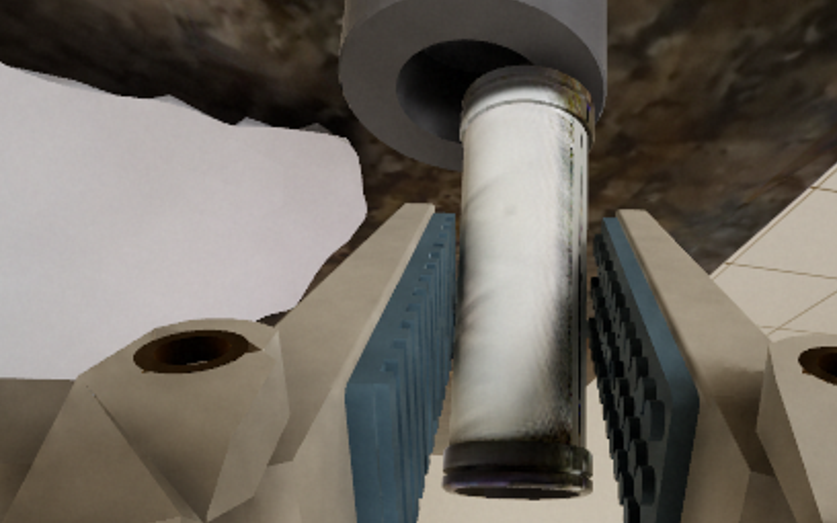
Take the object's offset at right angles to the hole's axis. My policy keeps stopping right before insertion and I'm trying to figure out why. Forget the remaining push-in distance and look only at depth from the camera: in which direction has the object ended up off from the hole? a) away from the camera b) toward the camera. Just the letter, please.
a
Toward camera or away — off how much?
1.1 mm away from the camera.
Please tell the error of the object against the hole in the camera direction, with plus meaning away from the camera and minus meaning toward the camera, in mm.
+1.1 mm
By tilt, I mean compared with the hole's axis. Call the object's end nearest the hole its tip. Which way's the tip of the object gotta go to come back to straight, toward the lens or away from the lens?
Away
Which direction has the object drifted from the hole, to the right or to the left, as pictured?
It has drifted to the right.
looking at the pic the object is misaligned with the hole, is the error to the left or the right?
to the right
